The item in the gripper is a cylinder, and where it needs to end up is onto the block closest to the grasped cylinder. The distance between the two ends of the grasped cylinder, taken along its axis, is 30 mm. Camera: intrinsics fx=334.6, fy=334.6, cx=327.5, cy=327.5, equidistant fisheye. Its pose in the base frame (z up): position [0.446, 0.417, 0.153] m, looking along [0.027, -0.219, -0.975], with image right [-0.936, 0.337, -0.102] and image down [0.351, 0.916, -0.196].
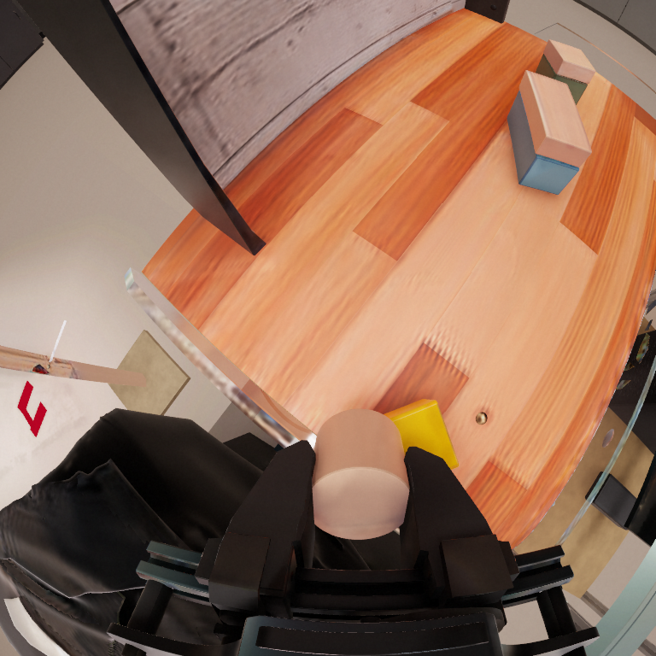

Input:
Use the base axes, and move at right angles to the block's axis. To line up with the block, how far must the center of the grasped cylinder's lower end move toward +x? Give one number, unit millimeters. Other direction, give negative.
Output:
-17
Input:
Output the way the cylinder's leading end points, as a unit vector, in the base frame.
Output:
[-0.13, -0.43, -0.89]
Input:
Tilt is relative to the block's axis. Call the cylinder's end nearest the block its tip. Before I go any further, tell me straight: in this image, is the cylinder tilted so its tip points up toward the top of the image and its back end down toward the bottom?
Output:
Yes
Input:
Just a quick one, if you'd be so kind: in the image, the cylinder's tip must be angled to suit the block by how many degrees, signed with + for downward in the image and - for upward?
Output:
+27°
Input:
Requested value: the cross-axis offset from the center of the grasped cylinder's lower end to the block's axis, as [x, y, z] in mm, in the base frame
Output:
[-17.5, 10.0, 0.0]
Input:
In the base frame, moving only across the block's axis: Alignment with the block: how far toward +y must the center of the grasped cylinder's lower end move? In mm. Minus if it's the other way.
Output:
+10
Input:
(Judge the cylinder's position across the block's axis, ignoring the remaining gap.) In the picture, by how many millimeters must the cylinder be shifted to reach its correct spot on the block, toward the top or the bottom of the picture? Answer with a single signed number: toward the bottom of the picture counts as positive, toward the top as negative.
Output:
+3 mm
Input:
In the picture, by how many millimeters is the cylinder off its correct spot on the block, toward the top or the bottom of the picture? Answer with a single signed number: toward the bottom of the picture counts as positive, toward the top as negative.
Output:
-3 mm
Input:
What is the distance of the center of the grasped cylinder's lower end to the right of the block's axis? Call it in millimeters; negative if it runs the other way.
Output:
-20
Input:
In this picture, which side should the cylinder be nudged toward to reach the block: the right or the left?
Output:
It should be nudged toward the right.
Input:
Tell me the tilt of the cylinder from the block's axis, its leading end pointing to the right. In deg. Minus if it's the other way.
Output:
-1
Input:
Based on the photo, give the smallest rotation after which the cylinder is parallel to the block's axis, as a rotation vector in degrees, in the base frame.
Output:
[26, -8, 0]
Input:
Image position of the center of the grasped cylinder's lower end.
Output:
(358, 444)
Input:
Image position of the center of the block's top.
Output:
(412, 448)
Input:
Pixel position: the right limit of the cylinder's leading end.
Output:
(401, 443)
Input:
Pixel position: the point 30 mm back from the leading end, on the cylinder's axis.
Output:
(359, 508)
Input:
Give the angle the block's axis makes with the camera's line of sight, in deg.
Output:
13 deg
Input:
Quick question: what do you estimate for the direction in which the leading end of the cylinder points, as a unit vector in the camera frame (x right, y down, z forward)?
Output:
[0.07, -0.27, 0.96]
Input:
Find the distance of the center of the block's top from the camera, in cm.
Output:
12.6 cm
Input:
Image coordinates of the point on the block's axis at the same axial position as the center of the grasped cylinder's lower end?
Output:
(416, 453)
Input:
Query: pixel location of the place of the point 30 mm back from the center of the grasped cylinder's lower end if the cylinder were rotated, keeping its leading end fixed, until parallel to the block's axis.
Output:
(357, 462)
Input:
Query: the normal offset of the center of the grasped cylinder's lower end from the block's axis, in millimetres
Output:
20 mm
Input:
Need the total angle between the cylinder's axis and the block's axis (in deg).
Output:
27 deg
